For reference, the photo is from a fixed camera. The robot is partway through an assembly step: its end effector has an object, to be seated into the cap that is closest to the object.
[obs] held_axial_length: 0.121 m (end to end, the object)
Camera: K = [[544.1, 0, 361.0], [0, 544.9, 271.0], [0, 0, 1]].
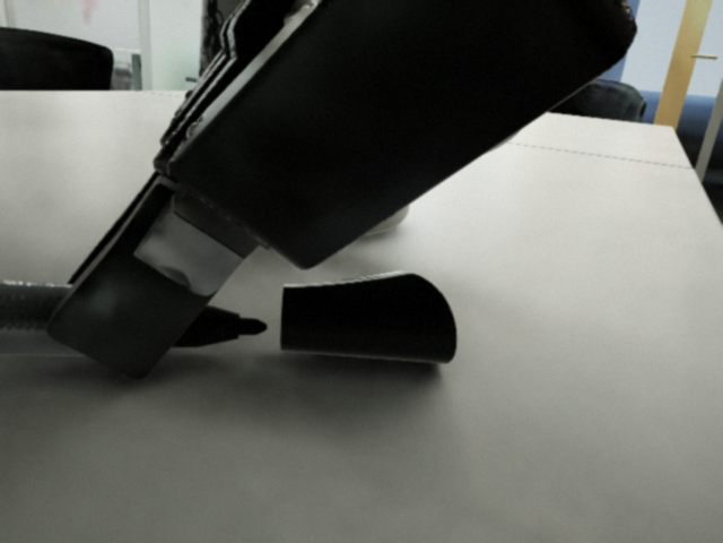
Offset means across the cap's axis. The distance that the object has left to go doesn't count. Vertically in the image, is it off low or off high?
Low

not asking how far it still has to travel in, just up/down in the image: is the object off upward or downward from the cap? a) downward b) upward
a

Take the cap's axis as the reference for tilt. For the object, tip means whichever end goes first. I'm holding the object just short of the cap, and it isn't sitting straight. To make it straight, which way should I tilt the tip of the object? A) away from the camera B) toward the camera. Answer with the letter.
B

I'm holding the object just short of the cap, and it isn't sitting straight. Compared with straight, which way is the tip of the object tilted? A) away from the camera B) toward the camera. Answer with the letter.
A

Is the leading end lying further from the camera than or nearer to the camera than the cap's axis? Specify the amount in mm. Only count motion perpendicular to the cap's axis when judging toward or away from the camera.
Can't tell exactly from this view: probably between 7.0 mm nearer and 15.0 mm further. A closer look or another angle would help.

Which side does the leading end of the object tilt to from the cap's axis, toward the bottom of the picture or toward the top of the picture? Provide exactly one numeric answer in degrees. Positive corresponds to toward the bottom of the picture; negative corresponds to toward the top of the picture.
+1

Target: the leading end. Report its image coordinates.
(267,327)

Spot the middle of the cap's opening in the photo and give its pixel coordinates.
(283,317)

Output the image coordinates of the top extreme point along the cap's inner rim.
(284,288)

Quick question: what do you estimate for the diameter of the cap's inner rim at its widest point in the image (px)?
58

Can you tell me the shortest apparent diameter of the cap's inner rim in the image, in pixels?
3

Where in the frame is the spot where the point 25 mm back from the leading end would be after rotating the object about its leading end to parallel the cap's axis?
(160,324)

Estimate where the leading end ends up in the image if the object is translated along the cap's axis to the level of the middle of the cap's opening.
(283,327)

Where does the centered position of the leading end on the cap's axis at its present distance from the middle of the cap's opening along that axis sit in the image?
(266,316)
